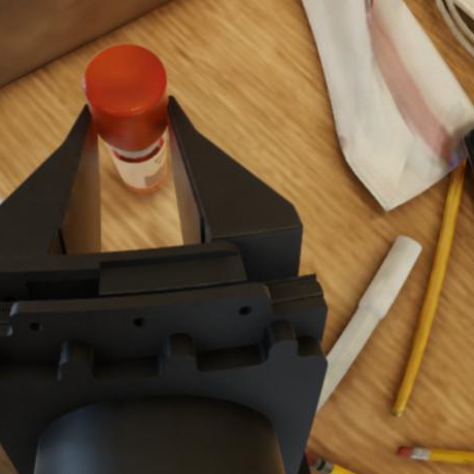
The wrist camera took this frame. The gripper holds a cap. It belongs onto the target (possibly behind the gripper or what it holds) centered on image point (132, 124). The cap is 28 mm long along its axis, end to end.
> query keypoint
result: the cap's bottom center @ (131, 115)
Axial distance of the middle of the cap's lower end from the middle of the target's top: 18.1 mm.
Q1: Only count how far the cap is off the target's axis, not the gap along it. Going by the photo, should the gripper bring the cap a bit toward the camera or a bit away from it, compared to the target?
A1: A bit away from the camera, 2.1 mm.
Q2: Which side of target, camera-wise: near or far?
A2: Near.
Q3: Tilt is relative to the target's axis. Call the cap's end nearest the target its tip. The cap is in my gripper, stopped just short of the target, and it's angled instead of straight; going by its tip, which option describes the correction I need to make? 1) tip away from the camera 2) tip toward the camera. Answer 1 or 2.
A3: 1
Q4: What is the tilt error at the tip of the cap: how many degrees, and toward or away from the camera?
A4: 9° toward the camera
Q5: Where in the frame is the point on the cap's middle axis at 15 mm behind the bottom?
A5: (128, 96)
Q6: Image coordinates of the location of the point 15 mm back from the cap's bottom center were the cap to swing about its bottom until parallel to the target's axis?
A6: (128, 102)
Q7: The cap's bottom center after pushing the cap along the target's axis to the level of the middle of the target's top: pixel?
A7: (133, 129)
